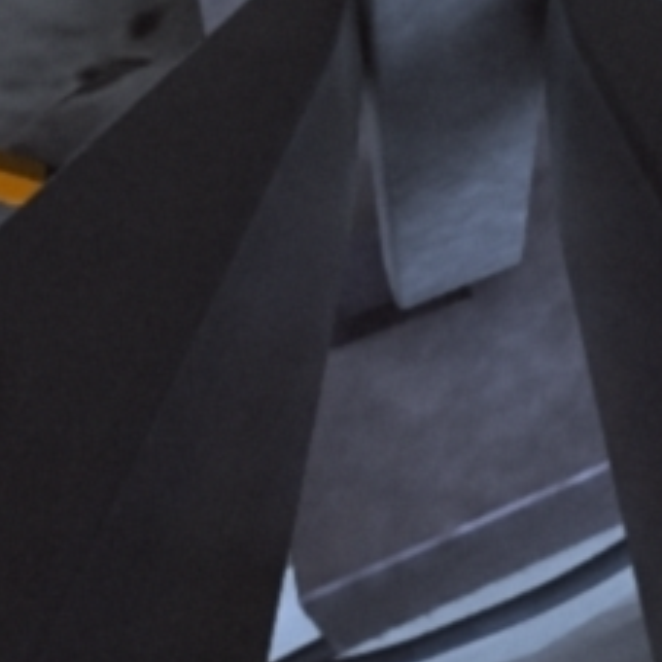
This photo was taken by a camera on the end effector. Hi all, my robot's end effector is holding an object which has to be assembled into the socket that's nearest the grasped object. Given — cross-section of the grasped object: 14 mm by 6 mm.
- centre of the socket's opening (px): (395, 271)
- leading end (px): (453, 260)
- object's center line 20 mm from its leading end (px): (452, 178)
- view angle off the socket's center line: 21.1 degrees
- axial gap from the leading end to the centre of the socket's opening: 2.2 mm
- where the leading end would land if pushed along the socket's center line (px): (453, 269)
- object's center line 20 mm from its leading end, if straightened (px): (446, 176)
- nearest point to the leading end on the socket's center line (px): (393, 263)
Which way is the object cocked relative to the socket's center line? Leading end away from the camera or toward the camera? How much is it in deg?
0.9 degrees away
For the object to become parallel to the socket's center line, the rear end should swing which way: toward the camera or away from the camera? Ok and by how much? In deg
0.9 degrees away
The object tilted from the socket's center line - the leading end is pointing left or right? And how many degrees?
1.5 degrees left
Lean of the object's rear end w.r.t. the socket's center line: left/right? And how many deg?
1.5 degrees right
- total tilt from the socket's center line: 1.8 degrees
